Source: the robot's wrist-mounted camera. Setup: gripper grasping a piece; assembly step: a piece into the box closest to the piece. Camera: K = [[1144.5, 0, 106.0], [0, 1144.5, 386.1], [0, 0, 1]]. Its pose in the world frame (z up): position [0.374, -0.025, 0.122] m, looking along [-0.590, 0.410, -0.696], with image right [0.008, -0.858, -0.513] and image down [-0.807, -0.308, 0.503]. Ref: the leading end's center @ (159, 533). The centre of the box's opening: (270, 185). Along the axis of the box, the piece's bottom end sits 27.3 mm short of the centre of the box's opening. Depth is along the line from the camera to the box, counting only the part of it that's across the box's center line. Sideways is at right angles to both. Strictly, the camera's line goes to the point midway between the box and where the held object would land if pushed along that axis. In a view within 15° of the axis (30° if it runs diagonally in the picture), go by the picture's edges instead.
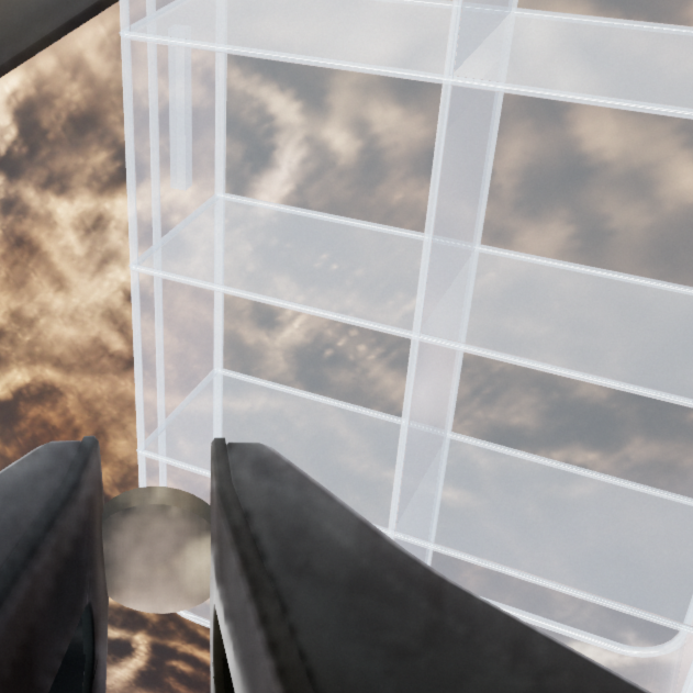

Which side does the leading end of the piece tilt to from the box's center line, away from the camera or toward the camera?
away
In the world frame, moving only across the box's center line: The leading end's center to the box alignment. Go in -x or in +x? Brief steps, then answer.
Move right ≈ -13.9 mm, along [-0.51, -0.86, 0.00]
Move away from the camera ≈ -15.7 mm, along [-0.86, 0.51, 0.00]
x: -13.9 × -0.51 + -15.7 × -0.86 = 20.6 mm
Answer: +x
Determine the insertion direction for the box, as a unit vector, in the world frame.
[0.00, 0.00, -1.00]
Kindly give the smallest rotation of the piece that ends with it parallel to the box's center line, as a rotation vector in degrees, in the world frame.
[-26, -4, 0]
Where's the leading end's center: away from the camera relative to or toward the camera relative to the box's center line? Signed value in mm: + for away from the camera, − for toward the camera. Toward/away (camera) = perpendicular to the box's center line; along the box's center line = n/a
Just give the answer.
15.7
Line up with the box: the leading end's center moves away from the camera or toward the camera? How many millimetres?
toward, 15.7 mm
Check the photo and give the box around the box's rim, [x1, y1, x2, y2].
[127, 39, 443, 332]
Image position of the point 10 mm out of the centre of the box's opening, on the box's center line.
(223, 228)
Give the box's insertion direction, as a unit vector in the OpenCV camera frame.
[0.51, -0.50, 0.70]
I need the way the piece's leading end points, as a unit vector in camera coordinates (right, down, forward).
[0.08, -0.53, 0.84]
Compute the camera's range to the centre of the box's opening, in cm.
11.0 cm
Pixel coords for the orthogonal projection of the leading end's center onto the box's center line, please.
(124, 320)
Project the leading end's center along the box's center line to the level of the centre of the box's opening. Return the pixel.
(286, 376)
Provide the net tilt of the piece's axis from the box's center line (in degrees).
26°
